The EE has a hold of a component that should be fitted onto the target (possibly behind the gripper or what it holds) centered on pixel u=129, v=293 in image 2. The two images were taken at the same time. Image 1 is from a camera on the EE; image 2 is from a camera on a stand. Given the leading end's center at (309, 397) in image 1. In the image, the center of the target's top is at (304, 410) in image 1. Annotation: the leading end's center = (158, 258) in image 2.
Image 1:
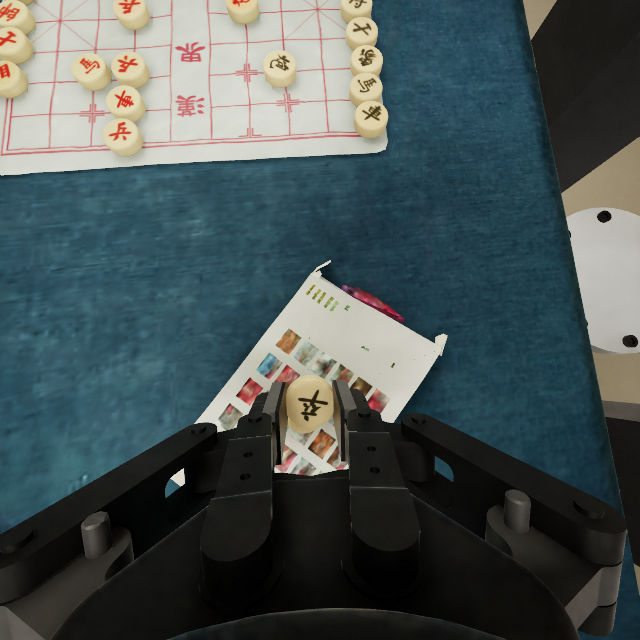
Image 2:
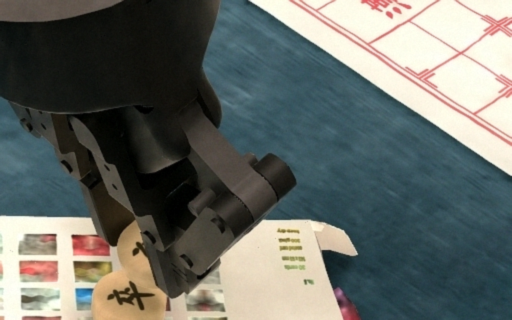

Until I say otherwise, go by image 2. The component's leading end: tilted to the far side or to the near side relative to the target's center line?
Far side
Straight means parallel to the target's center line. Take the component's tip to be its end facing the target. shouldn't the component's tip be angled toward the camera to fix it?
yes
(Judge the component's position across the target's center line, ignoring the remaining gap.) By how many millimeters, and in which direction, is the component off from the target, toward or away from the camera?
3 mm away from the camera
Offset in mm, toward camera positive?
-3 mm
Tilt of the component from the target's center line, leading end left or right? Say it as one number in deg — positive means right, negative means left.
+12
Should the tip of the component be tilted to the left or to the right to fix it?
The tip should be tilted to the left.
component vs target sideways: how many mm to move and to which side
8 mm, left
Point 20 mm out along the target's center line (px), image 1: (302, 415)
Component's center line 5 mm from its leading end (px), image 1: (309, 401)
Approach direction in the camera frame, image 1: [-0.02, 0.17, 0.99]
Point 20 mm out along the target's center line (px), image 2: (134, 252)
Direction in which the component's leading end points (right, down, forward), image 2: [0.09, 0.57, 0.81]
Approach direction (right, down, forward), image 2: [-0.12, 0.74, 0.67]
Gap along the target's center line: 15 mm
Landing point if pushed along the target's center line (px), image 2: (154, 289)
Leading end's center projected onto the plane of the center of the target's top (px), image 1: (310, 395)
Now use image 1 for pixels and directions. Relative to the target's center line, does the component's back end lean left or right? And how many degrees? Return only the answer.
1° right
